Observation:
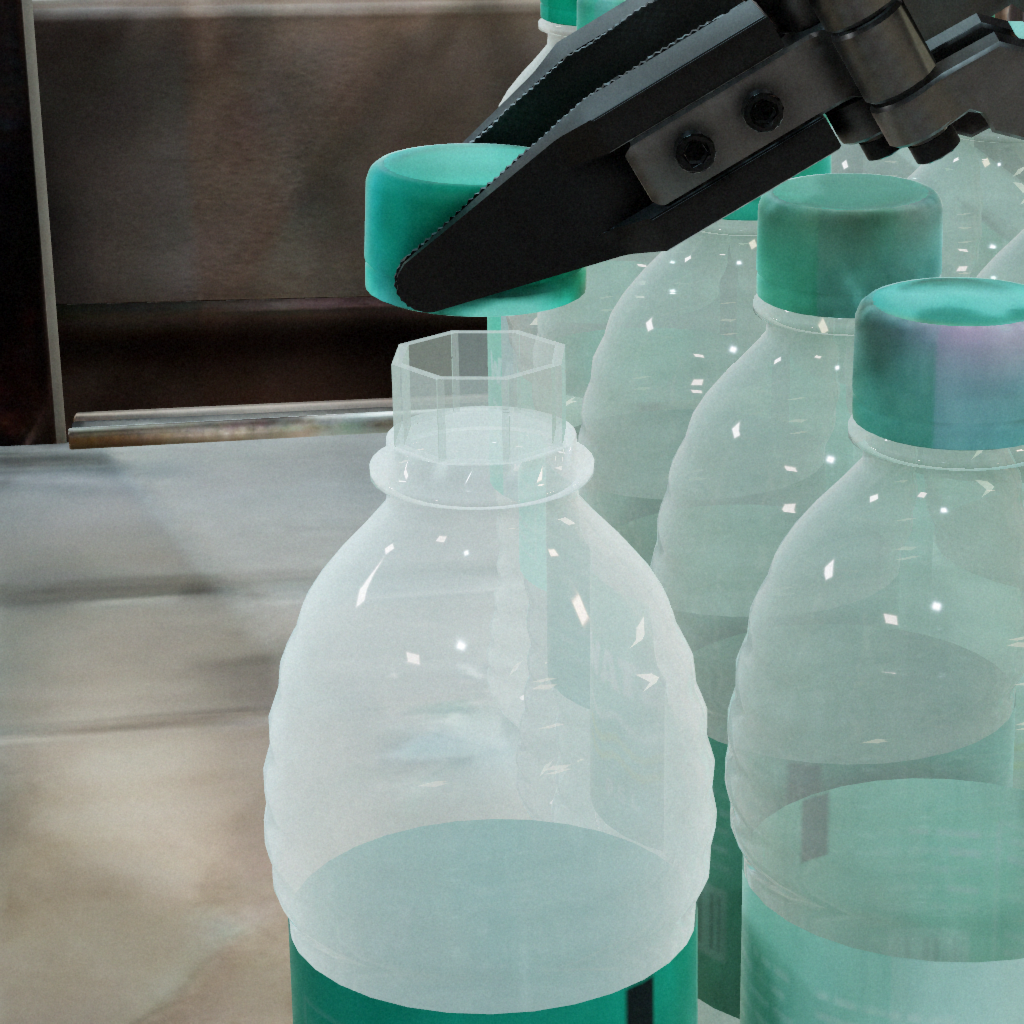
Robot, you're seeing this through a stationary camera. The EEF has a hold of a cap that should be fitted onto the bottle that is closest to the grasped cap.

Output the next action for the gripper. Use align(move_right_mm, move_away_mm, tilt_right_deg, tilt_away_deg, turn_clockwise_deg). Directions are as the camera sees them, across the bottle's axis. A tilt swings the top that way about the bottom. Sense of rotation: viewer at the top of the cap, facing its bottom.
align(0.3, -0.9, -2, 0, 0)

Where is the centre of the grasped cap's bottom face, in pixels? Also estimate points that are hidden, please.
(475, 288)

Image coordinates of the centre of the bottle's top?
(479, 353)

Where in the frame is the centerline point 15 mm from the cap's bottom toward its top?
(476, 182)

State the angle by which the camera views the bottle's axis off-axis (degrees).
73°

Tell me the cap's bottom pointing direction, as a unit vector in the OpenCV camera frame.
[-0.02, 0.94, 0.34]

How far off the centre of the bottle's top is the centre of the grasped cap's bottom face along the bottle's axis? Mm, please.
9.3 mm

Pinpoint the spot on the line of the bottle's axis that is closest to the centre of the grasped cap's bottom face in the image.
(477, 289)

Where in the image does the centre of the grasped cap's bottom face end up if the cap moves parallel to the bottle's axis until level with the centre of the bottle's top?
(477, 352)
